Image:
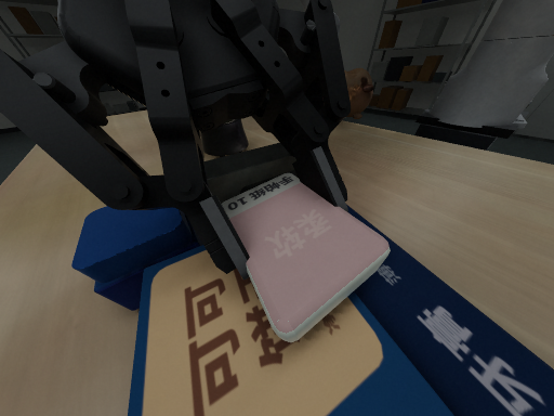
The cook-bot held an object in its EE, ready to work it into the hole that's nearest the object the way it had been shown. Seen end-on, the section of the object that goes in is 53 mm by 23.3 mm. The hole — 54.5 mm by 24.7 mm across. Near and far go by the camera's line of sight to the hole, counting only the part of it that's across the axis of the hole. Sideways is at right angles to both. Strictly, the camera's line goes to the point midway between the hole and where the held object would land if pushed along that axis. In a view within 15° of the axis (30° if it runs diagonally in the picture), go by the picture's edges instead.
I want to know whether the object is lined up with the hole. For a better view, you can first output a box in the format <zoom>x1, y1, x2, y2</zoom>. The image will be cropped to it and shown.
<zoom>150, 90, 440, 380</zoom>
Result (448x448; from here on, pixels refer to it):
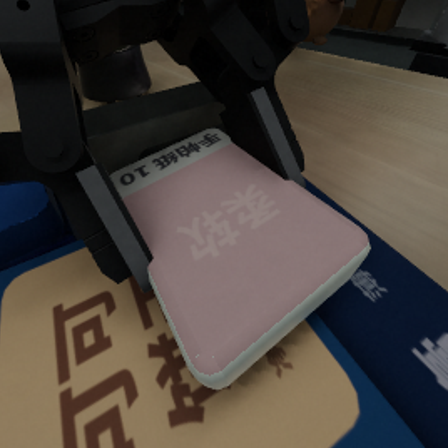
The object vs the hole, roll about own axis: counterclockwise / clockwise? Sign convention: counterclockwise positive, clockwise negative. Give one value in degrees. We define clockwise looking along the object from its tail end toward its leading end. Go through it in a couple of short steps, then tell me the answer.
Across its leading end, its midline runs from (116,190) to (213,143)
Matched to the hole, that would run from (113,185) to (213,148)
So it's rolled about 7° counterclockwise
Answer: +7
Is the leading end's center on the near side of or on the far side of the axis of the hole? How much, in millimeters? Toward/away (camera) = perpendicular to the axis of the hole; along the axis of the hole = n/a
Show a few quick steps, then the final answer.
Leading end at (167,165), hole at (194,155)
Gap along the axis ≈ 2.8 mm
Pushed straight in, it lands at (165,162)
Its miss has a component of 15.0 px to the near side
Scale that way ≈ 1.57 px/mm
Offset = 15.0 / 1.57 = 9.6 mm
Answer: Near side, 9.6 mm
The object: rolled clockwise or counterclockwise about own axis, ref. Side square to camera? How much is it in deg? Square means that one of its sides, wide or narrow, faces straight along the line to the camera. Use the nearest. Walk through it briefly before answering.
Across its leading end, its midline runs from (116,190) to (213,143)
Square to the camera, that would run from (123,199) to (210,131)
So it's rolled about 16° clockwise
Answer: Clockwise, 16 degrees
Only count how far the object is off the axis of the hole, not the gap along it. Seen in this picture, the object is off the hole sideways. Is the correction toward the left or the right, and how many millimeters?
Toward the right, 12.6 mm
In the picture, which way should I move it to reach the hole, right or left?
right
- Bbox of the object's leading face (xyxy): [106, 124, 215, 205]
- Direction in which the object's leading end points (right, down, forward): [-0.50, -0.58, 0.64]
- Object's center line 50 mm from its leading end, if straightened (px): (235,248)
